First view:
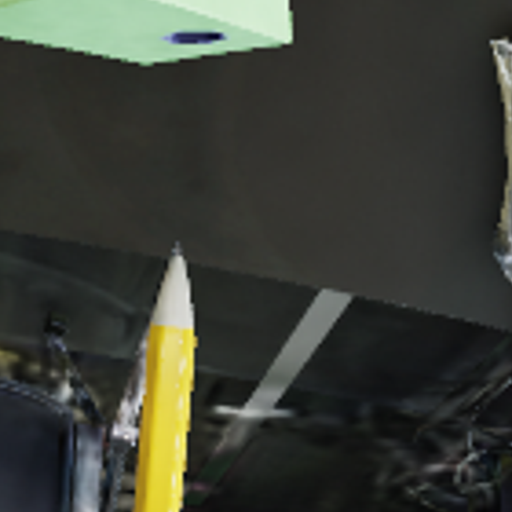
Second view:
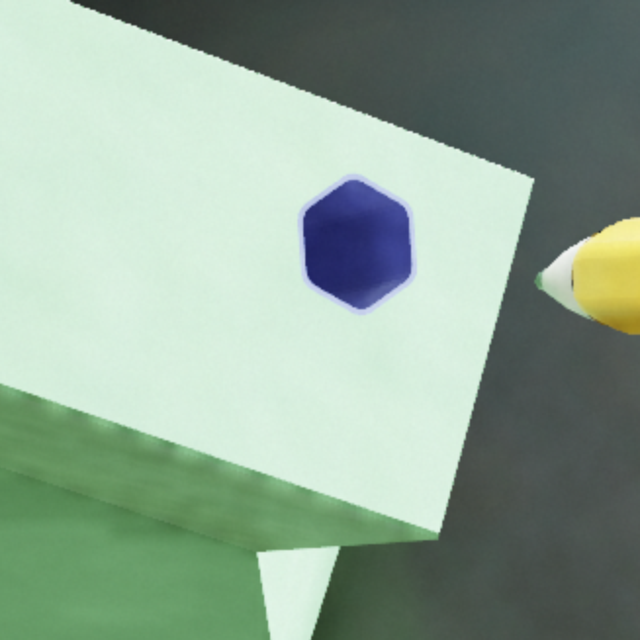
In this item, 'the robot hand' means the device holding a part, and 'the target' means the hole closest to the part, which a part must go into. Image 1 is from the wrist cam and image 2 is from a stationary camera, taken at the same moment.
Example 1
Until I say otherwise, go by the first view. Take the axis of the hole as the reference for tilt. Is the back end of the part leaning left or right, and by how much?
Left, 5.7°

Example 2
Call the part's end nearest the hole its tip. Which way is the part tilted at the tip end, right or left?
Right

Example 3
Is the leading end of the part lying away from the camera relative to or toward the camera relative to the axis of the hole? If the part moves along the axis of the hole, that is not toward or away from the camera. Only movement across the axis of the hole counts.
Away

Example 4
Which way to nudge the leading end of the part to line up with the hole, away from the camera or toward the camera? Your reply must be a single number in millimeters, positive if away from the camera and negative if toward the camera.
-4

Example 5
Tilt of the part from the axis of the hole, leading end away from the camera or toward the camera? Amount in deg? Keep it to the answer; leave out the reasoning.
0.5 degrees toward
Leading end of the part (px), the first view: [178, 240]
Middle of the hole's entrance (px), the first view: [194, 37]
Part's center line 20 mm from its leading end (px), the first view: [169, 365]
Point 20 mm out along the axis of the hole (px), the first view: [201, 164]
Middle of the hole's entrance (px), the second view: [357, 244]
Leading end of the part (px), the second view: [538, 281]
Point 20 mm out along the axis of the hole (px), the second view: [472, 218]
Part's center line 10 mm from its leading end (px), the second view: [596, 278]
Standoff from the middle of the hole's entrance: 32 mm
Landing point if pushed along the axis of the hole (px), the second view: [350, 316]
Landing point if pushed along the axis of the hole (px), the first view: [169, 43]
